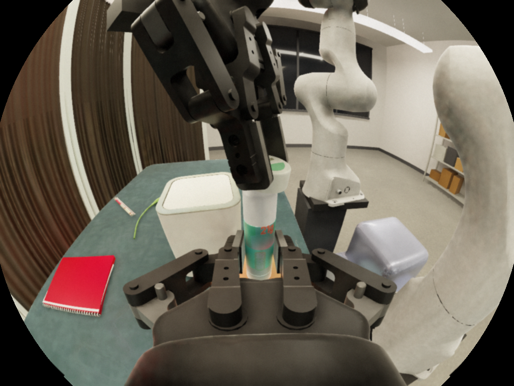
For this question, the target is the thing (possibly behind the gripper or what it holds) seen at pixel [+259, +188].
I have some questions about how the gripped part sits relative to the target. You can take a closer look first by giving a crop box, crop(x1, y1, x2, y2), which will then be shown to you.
crop(220, 120, 320, 220)
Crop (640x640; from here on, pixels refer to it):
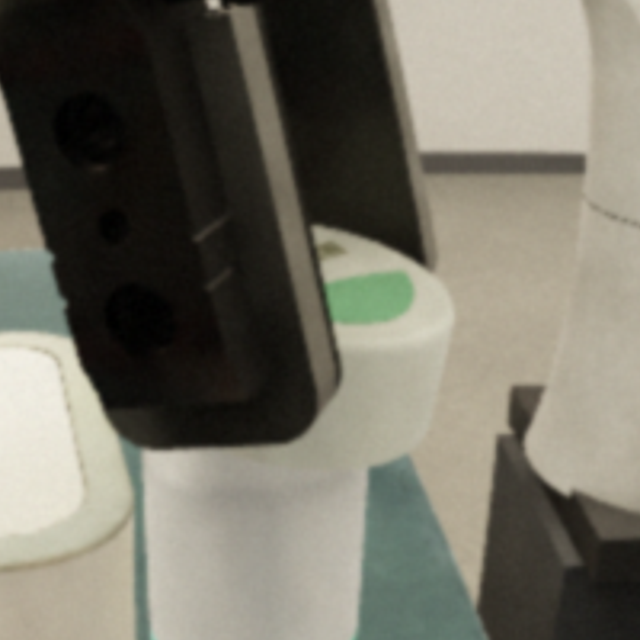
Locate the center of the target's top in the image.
(255, 436)
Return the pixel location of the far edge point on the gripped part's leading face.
(286, 327)
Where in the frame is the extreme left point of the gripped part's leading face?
(140, 369)
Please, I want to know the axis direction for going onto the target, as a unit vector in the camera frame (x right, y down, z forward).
[0.01, 0.88, 0.48]
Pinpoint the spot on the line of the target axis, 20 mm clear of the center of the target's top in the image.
(255, 259)
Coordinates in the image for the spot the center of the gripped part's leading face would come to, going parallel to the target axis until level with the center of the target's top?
(285, 425)
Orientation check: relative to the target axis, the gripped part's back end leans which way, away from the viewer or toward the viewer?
Toward
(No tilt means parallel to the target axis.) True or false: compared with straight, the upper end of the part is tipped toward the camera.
True
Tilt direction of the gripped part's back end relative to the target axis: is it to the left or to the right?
Right
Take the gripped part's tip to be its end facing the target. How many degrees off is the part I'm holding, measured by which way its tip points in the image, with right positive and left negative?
-9°
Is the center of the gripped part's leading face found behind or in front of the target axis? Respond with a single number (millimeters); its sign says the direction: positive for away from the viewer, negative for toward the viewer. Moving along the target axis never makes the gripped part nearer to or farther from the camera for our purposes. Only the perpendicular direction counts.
2.7
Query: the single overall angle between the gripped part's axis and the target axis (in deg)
10
